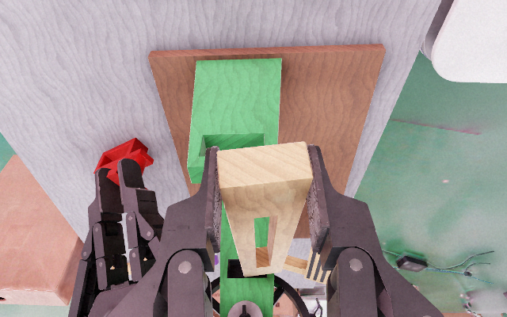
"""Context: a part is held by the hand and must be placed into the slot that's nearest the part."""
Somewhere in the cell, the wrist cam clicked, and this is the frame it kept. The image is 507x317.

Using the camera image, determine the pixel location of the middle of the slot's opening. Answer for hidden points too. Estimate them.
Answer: [246, 268]
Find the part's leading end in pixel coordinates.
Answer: [261, 265]
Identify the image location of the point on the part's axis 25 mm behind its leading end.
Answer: [261, 260]
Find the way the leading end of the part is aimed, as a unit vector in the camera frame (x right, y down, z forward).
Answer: [0.02, 0.49, 0.87]
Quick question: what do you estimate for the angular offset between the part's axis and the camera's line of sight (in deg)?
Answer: 10
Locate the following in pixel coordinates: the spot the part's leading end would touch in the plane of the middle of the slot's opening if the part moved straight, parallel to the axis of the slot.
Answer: [261, 266]
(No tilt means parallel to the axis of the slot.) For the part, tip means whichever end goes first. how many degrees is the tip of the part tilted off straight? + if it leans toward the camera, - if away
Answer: -14°
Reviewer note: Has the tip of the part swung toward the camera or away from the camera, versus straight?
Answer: The tip has swung 14° away from the camera.
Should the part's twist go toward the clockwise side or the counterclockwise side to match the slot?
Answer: clockwise
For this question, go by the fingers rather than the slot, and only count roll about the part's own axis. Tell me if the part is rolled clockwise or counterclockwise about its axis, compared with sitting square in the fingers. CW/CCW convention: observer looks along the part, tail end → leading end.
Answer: counterclockwise
